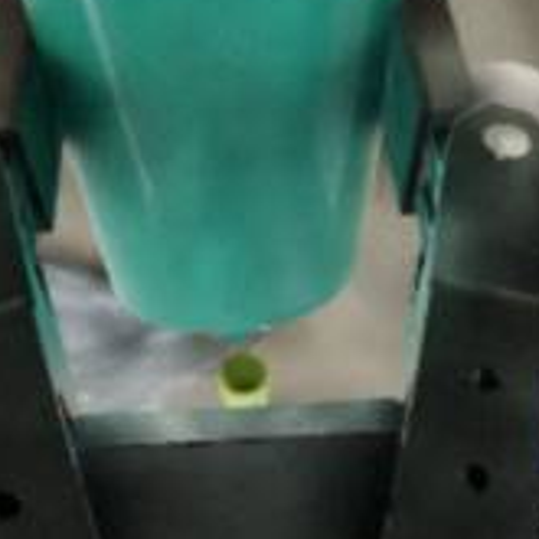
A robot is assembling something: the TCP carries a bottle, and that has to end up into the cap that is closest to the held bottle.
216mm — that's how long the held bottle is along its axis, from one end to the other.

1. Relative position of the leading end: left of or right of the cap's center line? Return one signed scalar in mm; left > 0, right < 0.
0.3
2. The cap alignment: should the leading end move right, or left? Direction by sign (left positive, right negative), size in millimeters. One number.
-0.3
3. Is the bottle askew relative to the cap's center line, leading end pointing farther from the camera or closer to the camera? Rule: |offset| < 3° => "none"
farther
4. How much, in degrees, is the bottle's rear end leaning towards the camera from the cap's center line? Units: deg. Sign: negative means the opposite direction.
6
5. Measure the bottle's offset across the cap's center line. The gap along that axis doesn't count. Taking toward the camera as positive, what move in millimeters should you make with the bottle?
4.1 mm
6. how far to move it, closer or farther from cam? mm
closer, 4.1 mm
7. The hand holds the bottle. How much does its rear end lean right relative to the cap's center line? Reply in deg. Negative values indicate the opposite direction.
1
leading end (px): (237, 325)
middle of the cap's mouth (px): (243, 373)
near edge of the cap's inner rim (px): (245, 392)
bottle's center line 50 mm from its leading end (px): (228, 198)
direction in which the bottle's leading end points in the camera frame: [0.02, 0.43, 0.90]
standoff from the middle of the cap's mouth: 14.6 mm
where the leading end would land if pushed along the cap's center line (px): (240, 358)
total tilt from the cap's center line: 6°
